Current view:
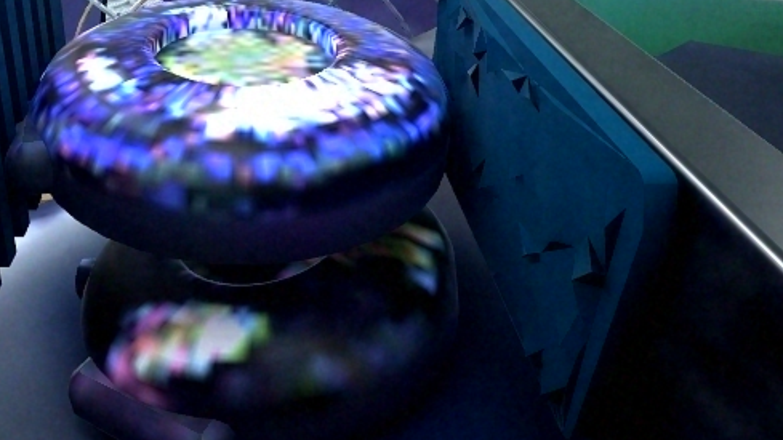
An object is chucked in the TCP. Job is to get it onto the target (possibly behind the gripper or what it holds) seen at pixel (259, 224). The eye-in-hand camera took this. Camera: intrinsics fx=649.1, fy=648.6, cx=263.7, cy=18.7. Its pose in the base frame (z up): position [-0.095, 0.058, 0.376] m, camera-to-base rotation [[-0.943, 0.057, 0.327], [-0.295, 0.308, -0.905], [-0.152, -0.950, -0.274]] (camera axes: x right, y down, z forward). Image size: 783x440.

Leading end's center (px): [243, 137]
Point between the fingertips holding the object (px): [245, 43]
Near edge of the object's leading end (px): [264, 279]
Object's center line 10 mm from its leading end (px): [244, 58]
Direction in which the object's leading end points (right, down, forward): [-0.03, 0.94, 0.35]
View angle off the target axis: 57 degrees
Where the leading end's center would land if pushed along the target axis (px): [259, 226]
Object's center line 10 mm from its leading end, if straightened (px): [229, 56]
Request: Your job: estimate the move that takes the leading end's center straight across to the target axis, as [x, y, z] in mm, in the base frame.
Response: [0.1, -0.4, 0.0]
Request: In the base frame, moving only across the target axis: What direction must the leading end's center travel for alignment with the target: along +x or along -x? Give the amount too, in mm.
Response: 0 mm
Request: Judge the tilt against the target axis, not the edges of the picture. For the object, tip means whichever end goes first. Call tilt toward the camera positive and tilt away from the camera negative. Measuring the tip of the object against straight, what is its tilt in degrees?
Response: -6°
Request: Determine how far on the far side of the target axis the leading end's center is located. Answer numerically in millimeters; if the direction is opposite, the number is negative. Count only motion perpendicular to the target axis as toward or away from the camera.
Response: 0
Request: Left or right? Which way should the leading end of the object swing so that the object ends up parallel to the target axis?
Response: Right
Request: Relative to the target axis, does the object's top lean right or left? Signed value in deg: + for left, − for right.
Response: -10
